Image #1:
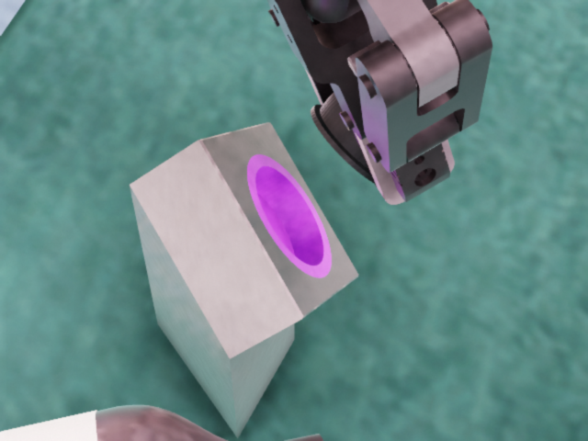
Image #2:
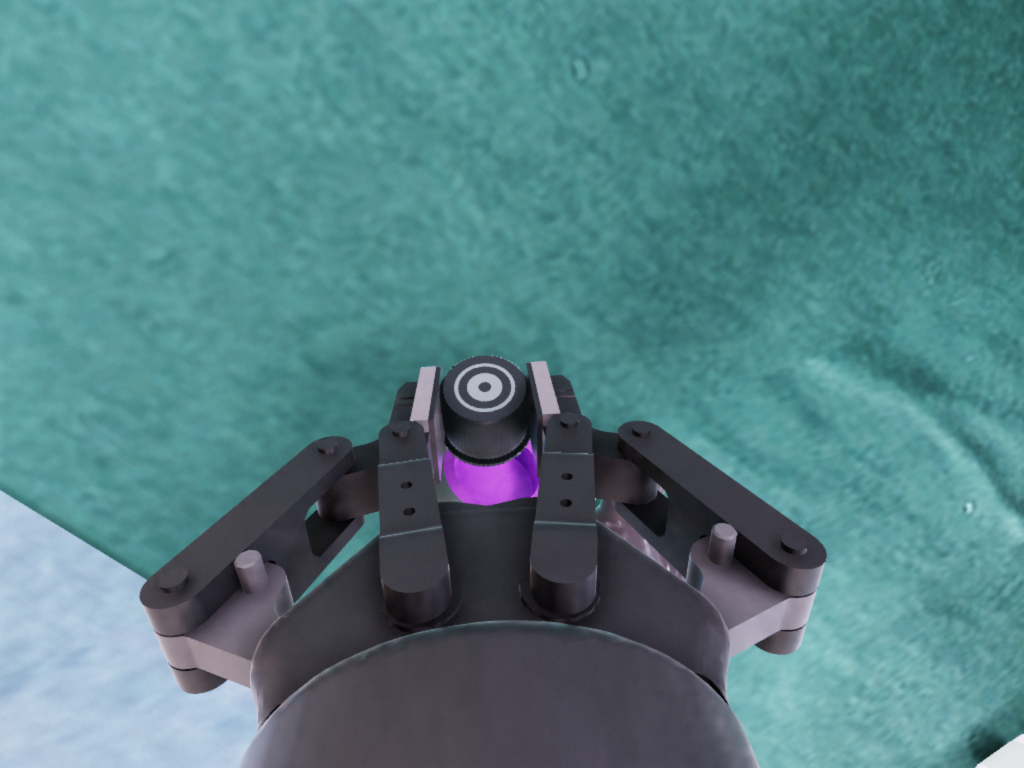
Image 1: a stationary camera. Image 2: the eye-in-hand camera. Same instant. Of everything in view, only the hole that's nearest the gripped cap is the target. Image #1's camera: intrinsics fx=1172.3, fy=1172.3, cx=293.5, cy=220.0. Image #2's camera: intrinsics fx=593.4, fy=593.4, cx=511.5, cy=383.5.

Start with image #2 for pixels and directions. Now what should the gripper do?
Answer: Swing the gripped cap's back end 11° right and 9° to the far side, pivoting on its leading end. Shift the gripped cap 8.8 mm right and 3.2 mm to the far side. Then push it straight in.

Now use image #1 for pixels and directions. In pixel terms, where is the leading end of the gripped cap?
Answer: [351, 147]

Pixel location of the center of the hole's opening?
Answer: [290, 215]

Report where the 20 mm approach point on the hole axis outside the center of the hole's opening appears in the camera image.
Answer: [346, 182]

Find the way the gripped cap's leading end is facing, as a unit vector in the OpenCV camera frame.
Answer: [-0.67, 0.67, 0.31]

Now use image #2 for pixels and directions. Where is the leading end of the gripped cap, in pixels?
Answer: [486, 426]

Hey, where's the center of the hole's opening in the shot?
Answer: [497, 468]

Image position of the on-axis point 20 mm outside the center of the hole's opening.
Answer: [509, 436]

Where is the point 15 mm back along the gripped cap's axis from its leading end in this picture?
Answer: [485, 400]

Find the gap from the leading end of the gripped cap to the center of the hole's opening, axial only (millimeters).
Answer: 24.7

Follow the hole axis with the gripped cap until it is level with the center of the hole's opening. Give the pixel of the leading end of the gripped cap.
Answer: [473, 467]

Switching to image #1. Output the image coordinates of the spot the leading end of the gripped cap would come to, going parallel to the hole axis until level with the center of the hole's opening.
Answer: [282, 189]
